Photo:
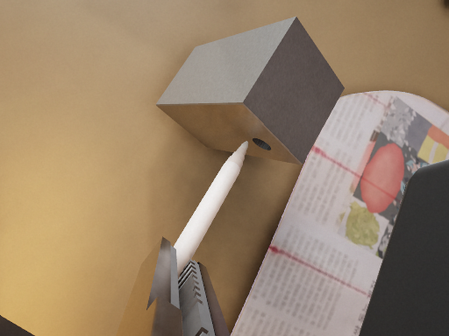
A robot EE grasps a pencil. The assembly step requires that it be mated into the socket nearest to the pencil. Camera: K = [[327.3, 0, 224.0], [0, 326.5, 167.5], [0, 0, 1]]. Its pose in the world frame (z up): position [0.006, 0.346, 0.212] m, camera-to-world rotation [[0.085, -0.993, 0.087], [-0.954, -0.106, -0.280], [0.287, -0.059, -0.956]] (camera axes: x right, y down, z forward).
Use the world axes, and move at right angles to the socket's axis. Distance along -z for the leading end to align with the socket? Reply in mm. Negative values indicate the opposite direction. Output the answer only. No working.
-2.2
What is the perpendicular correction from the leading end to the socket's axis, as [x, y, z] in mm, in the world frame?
[-2.8, -5.5, 2.2]
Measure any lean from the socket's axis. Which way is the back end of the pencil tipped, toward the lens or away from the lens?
Toward the lens
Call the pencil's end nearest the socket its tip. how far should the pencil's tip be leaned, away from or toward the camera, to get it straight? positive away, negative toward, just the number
-22°
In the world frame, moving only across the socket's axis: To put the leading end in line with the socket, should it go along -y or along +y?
-y
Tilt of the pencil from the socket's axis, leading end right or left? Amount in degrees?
left, 1 deg
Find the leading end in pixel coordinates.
[247, 141]
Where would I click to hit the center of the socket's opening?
[261, 144]
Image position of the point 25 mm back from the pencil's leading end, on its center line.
[224, 180]
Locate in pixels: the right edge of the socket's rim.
[270, 149]
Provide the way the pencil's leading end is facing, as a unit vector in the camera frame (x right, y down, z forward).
[0.43, -0.71, 0.56]
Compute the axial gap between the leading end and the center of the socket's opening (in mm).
2.5 mm
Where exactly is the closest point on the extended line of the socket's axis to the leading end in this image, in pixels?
[259, 148]
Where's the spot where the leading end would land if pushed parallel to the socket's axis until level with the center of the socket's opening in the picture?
[249, 137]
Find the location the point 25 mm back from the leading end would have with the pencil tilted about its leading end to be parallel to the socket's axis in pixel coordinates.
[220, 186]
